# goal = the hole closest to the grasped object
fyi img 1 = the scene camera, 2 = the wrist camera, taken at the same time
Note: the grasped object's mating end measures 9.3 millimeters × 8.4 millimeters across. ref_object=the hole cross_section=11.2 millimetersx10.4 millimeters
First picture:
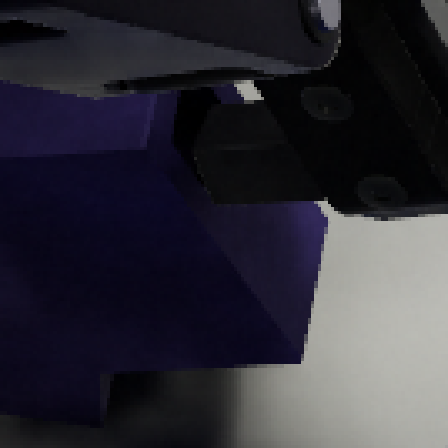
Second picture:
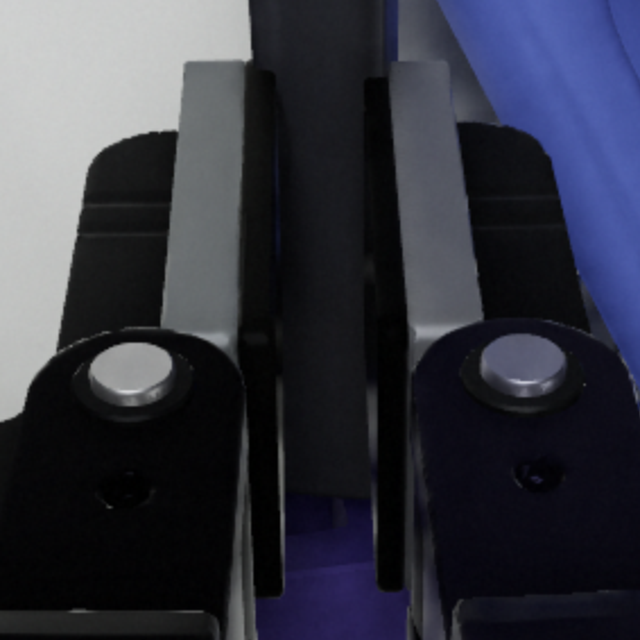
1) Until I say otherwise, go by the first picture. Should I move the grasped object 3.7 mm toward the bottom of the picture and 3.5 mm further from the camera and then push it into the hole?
No. That move goes the wrong way. Roll the grasped object 20 deg anticlockwise, as seen from its rear end. Shift the grasped object 3.7 mm toward the top of the picture and 3.5 mm further from the camera. Then slide it straight in.
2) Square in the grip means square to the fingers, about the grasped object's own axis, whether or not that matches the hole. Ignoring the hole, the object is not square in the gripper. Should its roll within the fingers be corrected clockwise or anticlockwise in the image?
Anticlockwise
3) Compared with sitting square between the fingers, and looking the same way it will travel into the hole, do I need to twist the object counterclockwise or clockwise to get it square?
counterclockwise
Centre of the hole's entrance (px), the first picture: [196, 122]
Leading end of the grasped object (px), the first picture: [211, 154]
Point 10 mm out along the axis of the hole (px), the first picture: [280, 116]
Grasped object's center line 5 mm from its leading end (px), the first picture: [253, 151]
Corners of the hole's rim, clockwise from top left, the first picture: [187, 54], [223, 104], [205, 190], [169, 140]
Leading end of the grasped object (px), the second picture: [334, 470]
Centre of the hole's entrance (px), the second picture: [276, 500]
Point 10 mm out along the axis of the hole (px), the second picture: [272, 403]
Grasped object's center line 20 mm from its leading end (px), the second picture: [329, 267]
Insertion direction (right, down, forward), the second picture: [0.01, 0.87, 0.49]
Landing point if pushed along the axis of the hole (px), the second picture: [334, 499]
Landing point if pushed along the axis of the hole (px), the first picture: [185, 156]
